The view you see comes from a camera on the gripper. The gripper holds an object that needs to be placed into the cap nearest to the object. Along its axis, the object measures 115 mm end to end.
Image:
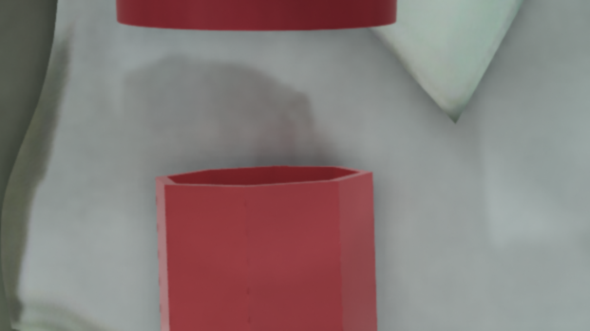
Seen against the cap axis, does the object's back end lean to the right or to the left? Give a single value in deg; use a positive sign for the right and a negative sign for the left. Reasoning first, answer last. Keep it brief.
Leading end at (262,174)
10 mm back along its center line: (264,250)
If it were straight, that would be at (263,245)
The difference has a component of 1.6 px to the right
At about 7.57 px/mm, that's 1.6 / 7.57 = 0.2 mm
Its back end leans asin(0.2 / 10) = 1° that way, so its leading end points to the left
Answer: 1
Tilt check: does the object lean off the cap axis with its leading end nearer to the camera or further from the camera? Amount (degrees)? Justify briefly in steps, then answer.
Leading end at (262,174)
10 mm back along its center line: (264,250)
If it were straight, that would be at (263,245)
The difference has a component of 6.2 px nearer to the camera
At about 3.04 px/mm, that's 6.2 / 3.04 = 2.0 mm
Its back end leans asin(2.0 / 10) = 12° that way, so its leading end points further from the camera
Answer: 12 degrees further
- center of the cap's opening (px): (258,20)
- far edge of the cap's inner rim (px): (258,13)
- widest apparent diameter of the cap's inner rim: 262 px
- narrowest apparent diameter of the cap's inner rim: 17 px
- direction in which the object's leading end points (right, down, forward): [-0.03, -1.00, -0.02]
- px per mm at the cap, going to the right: 8.1
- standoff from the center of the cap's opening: 19.9 mm
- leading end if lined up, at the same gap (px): (260,174)
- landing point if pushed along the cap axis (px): (260,20)
